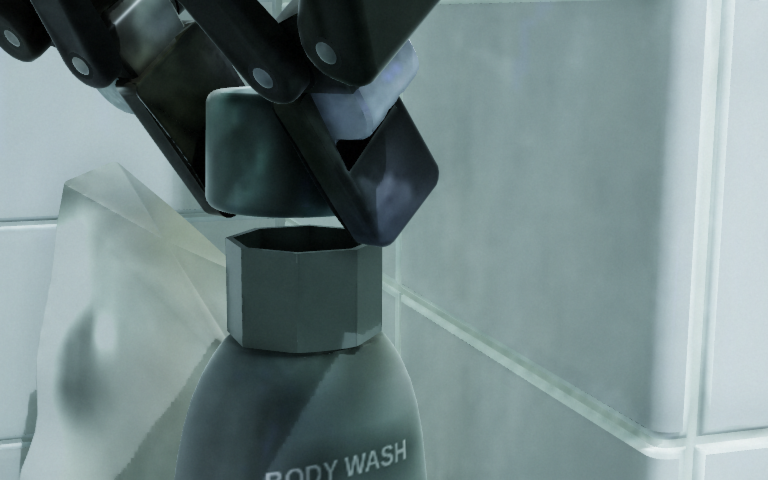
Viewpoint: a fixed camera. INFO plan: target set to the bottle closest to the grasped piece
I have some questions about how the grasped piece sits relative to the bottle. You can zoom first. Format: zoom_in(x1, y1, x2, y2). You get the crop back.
zoom_in(140, 60, 490, 410)
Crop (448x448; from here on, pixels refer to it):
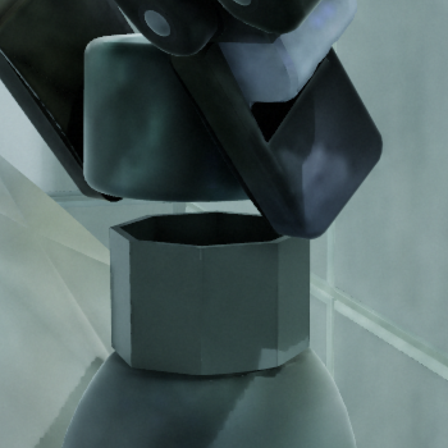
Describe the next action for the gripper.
Move the grasped piece 1.1 mm right and 1.1 mm to the far side. Then guide it straight on.
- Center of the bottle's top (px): [208, 227]
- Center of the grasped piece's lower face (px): [201, 187]
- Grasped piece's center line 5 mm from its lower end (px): [201, 155]
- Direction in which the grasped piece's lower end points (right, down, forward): [-0.02, 0.99, 0.17]
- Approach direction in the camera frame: [-0.01, 0.98, 0.18]
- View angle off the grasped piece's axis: 82°
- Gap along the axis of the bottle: 6.6 mm
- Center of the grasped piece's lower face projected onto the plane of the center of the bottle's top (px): [202, 228]
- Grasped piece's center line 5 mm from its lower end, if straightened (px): [201, 155]
